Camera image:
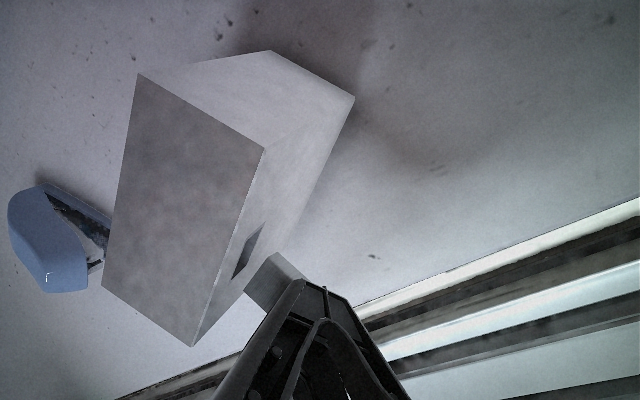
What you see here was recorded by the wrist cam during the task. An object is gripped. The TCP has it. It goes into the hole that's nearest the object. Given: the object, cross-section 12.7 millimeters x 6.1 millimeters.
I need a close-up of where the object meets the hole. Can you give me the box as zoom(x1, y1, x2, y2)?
zoom(200, 220, 310, 330)
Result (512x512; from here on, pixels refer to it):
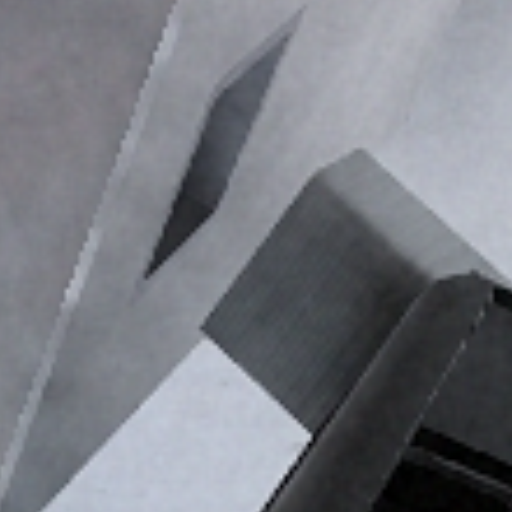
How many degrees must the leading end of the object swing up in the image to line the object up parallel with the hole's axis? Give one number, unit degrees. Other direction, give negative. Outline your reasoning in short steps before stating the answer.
Leading end at (278, 239)
10 mm back along its center line: (406, 356)
If it were straight, that would be at (424, 332)
The difference has a component of 29.9 px down in the image
At about 18.04 px/mm, that's 29.9 / 18.04 = 1.7 mm
Its rear end leans asin(1.7 / 10) = 10° that way, so its leading end points up in the image
Final answer: -10
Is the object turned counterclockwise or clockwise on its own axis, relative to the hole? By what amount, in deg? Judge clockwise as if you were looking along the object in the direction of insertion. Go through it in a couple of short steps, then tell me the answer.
Across its leading end, its midline runs from (221, 316) to (338, 159)
Matched to the hole, that would run from (236, 305) to (323, 168)
So it's rolled about 15° clockwise
Final answer: Clockwise, 15 deg
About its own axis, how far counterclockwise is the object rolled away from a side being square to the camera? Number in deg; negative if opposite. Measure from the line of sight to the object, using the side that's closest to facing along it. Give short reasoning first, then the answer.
Across its leading end, its midline runs from (221, 316) to (338, 159)
Square to the camera, that would run from (201, 323) to (354, 156)
So it's rolled about 30° counterclockwise
Final answer: 30
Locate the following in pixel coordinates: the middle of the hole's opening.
(215, 158)
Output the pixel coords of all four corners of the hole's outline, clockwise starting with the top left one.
(215, 97), (291, 30), (216, 212), (140, 286)
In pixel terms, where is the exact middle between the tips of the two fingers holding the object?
(497, 439)
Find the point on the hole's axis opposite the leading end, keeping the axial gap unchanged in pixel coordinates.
(297, 210)
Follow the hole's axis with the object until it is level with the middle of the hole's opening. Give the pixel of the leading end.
(196, 186)
